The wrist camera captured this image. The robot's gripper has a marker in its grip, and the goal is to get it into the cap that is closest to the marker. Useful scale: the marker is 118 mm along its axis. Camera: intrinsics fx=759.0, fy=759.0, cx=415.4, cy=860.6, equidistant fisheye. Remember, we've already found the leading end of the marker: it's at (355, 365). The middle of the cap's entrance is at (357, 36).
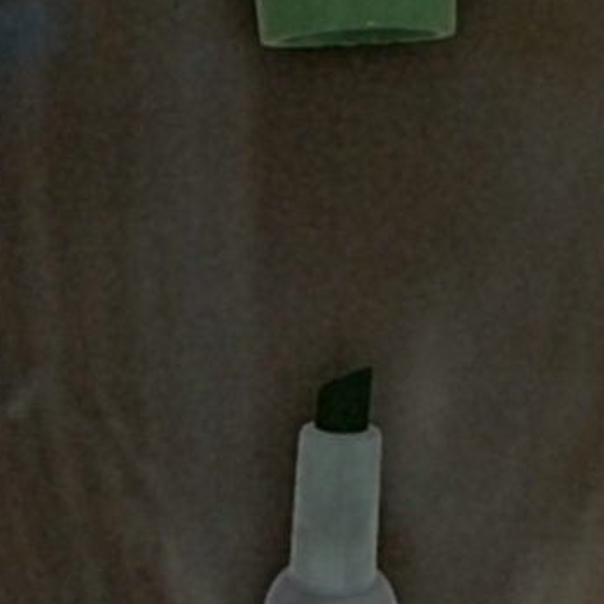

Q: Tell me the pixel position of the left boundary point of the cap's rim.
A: (274, 43)
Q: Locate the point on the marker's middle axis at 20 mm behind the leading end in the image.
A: (342, 546)
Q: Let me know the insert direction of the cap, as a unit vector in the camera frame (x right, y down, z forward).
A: [-0.02, -0.56, -0.83]
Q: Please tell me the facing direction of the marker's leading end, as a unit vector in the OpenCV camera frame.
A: [0.10, -0.67, -0.74]
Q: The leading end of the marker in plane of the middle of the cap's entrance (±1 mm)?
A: No
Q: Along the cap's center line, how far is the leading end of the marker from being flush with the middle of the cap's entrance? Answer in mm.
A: 32.6 mm
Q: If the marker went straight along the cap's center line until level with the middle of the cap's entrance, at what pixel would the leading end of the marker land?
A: (335, 35)
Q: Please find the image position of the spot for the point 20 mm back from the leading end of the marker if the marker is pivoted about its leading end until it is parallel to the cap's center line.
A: (367, 534)
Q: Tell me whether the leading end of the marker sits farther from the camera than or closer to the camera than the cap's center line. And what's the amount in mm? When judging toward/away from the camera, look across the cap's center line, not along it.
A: Closer, 2.0 mm
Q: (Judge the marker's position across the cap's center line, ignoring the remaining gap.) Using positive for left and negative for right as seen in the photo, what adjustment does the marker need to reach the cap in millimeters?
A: -1.8 mm
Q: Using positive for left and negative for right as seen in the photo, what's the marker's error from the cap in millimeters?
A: +1.8 mm
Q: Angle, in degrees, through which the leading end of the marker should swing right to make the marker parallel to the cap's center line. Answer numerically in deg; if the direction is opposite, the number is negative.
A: -7.6
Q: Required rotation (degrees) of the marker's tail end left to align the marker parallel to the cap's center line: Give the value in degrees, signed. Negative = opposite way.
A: -7.6
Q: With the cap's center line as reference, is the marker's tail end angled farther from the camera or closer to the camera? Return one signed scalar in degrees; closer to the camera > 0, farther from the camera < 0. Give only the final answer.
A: +7.8
